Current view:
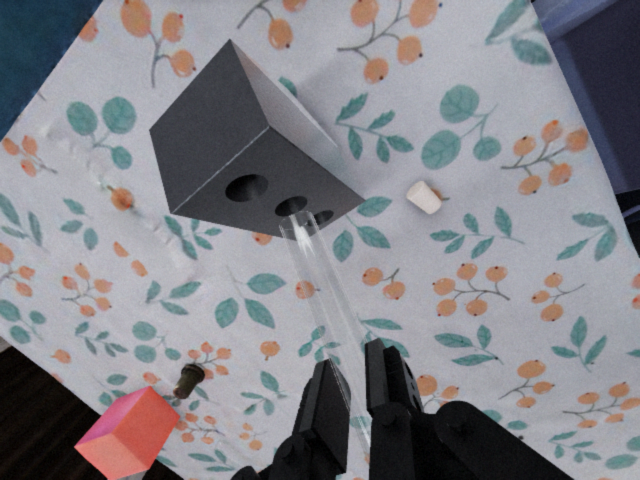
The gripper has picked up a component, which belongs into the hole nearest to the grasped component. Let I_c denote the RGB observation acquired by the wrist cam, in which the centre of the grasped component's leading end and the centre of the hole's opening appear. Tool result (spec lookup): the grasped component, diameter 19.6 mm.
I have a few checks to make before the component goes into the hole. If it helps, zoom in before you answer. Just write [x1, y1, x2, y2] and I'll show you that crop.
[200, 160, 400, 360]
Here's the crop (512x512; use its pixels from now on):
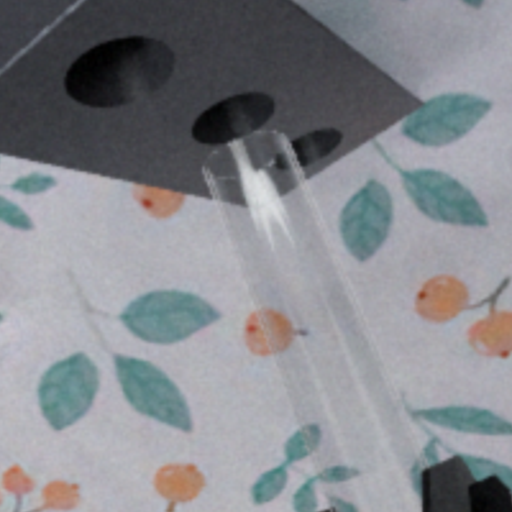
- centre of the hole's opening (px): (233, 119)
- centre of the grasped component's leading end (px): (246, 155)
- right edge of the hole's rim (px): (274, 102)
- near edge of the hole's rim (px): (225, 99)
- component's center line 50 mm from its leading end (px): (334, 375)
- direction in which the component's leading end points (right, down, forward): [-0.37, -0.87, 0.33]
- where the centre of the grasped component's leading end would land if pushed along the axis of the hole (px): (224, 106)

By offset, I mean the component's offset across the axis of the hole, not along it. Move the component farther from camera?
Yes
